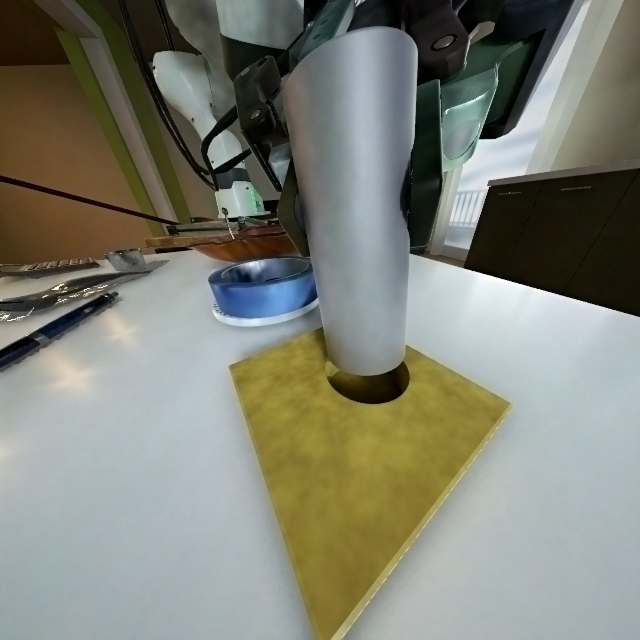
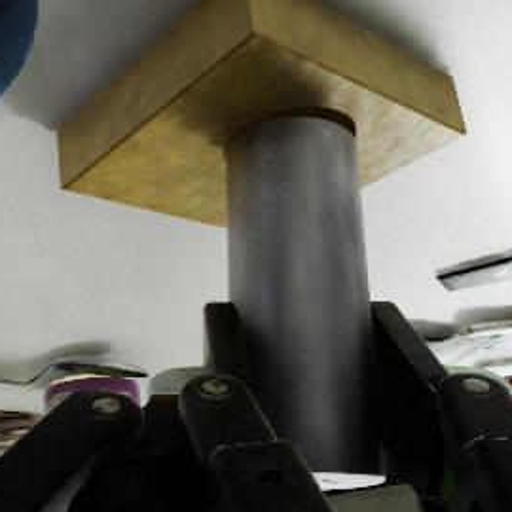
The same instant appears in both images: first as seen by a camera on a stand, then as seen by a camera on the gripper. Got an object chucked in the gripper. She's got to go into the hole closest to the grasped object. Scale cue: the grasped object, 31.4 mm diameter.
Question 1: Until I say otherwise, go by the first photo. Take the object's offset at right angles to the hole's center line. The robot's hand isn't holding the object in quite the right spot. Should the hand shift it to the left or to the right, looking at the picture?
It should shift it to the right.

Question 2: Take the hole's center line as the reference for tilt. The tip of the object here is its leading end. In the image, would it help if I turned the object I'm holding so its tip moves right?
No

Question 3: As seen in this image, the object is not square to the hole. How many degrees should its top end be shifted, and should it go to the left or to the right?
6 degrees, to the right

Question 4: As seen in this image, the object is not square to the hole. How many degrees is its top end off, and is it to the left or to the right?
6 degrees, to the left

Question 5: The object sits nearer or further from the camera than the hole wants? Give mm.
Further, 5.2 mm.

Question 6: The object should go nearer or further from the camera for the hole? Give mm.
Nearer, 5.2 mm.

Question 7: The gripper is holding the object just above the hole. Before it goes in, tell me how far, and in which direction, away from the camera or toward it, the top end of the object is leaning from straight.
3 degrees, away from the camera

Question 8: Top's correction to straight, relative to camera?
3° toward the camera.
